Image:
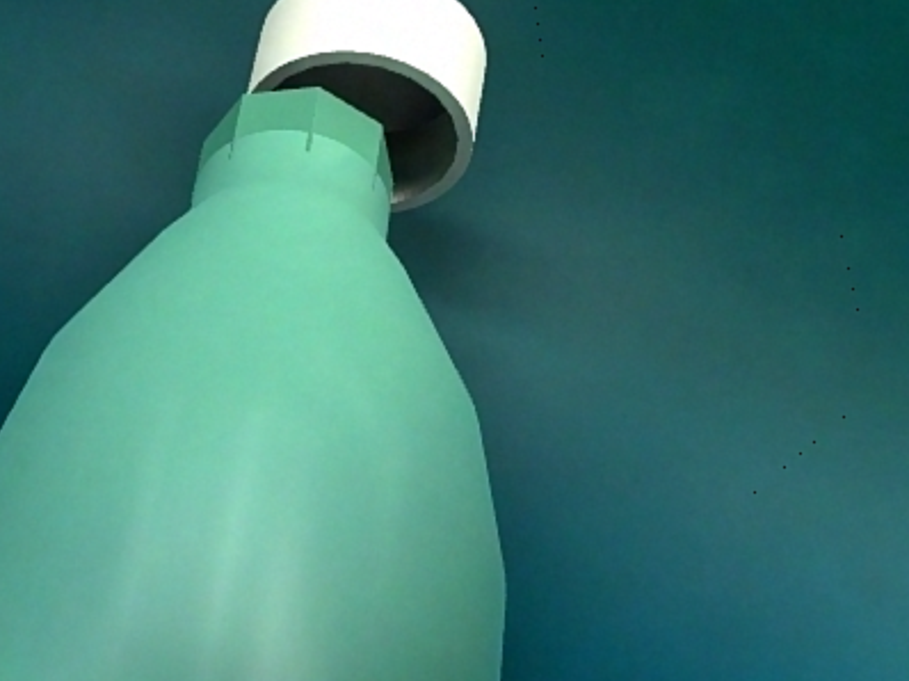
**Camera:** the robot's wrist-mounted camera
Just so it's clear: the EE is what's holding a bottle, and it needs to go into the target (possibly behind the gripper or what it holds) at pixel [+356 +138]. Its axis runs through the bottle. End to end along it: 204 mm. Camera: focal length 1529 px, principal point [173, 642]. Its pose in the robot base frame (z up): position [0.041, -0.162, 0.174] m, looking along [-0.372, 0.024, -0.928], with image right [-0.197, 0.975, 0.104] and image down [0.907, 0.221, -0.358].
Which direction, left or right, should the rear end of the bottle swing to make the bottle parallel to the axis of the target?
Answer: left

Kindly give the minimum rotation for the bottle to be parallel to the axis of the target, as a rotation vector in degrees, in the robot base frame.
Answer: [0, 7, -1]

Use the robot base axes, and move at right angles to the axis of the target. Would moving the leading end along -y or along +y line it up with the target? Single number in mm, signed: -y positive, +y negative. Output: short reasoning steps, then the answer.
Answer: Move right ≈ 6.8 mm, along [0.00, 1.00, 0.06]
Move farther from the camera ≈ -0.1 mm, along [0.00, 0.06, -1.00]
y: 6.8 × 1.0 + -0.1 × 0.06 = 6.8 mm
Answer: -6.8

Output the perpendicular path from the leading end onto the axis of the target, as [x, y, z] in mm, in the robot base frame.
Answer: [0.0, 6.7, 0.5]

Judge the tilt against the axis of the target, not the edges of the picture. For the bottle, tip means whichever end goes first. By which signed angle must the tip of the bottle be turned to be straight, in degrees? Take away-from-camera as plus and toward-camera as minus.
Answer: -7°

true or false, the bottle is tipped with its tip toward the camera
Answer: false
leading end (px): [298, 162]
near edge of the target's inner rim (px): [372, 64]
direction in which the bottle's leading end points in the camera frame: [0.16, -0.86, 0.48]
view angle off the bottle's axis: 44°
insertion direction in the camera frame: [0.20, -0.91, 0.37]
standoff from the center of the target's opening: 5.5 mm
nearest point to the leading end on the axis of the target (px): [349, 171]
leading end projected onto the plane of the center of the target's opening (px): [305, 128]
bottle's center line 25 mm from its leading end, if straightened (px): [265, 321]
